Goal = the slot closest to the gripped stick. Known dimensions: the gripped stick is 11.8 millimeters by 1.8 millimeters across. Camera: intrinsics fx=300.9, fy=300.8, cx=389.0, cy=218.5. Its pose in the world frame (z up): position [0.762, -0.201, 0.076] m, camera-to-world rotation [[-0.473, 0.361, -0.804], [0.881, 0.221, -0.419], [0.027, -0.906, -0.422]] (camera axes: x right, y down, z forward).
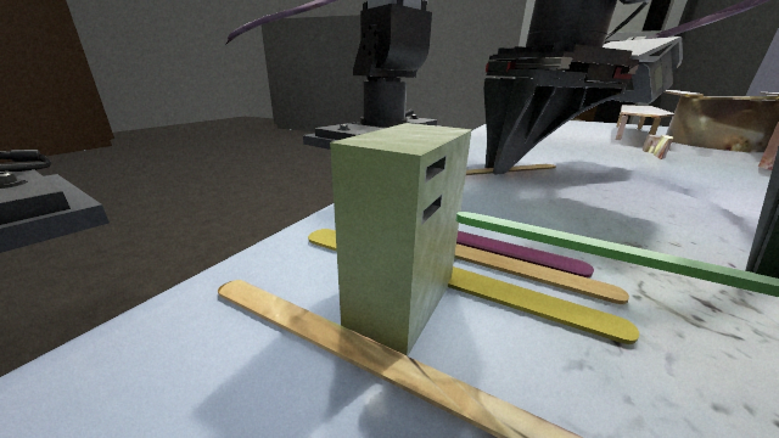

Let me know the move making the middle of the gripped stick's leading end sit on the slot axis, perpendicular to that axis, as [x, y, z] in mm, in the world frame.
[0.4, 0.0, 0.6]
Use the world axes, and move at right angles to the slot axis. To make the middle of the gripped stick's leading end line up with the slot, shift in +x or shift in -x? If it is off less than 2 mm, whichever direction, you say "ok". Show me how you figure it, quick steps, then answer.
Move down in the image ≈ -0.4 mm, along [0.40, 0.00, -0.92]
Move away from the camera ≈ -0.6 mm, along [-0.92, 0.00, -0.40]
x: -0.4 × 0.4 + -0.6 × -0.92 = 0.4 mm
Final answer: ok
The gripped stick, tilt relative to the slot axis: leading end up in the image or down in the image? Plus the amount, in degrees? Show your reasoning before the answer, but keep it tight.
Leading end at [457, 215]
50 mm back along its center line: [717, 273]
If it were straight, that would be at [713, 272]
The difference has a component of 0.2 px down in the image
At about 5.33 px/mm, that's 0.2 / 5.33 = 0.0 mm
Its back end leans asin(0.0 / 50) = 0° that way
Final answer: 0°
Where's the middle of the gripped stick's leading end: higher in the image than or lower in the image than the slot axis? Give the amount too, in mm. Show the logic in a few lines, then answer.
Leading end at [457, 215], slot at [432, 208]
Gap along the axis ≈ 6.8 mm
Pushed straight in, it lands at [432, 210]
Its miss has a component of 1.5 px down in the image
Scale that way ≈ 3.73 px/mm
Offset = 1.5 / 3.73 = 0.4 mm
Final answer: lower, 0.4 mm
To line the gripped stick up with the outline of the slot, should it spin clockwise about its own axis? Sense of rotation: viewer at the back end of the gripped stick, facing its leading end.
no
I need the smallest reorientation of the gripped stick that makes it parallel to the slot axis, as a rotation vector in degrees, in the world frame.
[-1, 0, 1]
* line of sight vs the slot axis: 73°
